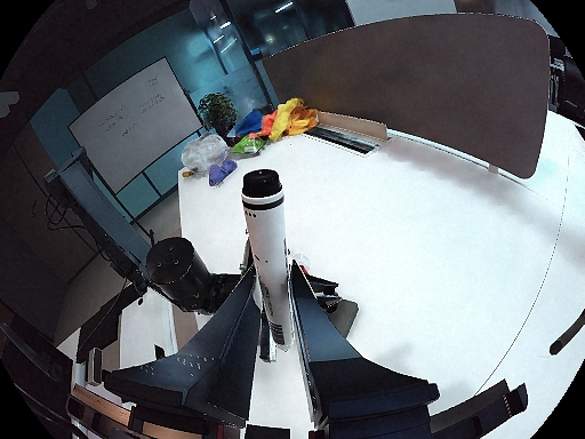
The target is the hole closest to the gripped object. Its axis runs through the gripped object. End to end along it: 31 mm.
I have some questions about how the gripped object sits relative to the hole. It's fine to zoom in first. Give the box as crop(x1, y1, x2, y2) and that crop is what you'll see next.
crop(270, 250, 390, 370)
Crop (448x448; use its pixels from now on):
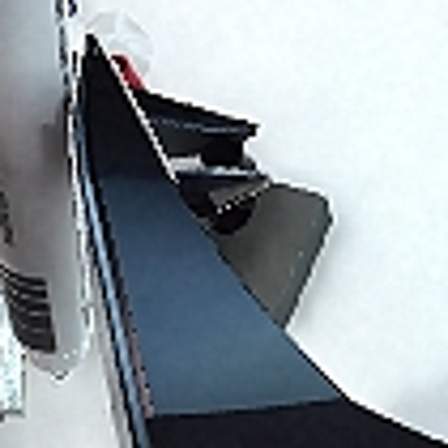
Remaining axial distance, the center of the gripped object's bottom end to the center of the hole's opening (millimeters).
Can't tell exactly from this far: about 0 to 15 mm. A closer look would settle it.
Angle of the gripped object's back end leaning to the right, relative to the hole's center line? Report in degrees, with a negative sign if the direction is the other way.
-0.3
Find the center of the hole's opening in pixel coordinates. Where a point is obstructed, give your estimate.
(230, 210)
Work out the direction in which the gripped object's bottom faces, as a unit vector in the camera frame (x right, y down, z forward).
[0.35, 0.69, 0.63]
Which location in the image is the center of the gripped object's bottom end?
(241, 188)
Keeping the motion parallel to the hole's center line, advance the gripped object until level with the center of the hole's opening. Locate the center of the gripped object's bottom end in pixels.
(245, 195)
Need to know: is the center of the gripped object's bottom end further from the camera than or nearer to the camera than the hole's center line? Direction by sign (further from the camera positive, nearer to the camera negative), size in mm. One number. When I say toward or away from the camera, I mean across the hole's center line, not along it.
2.6
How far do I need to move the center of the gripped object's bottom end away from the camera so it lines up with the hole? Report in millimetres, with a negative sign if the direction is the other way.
-2.6
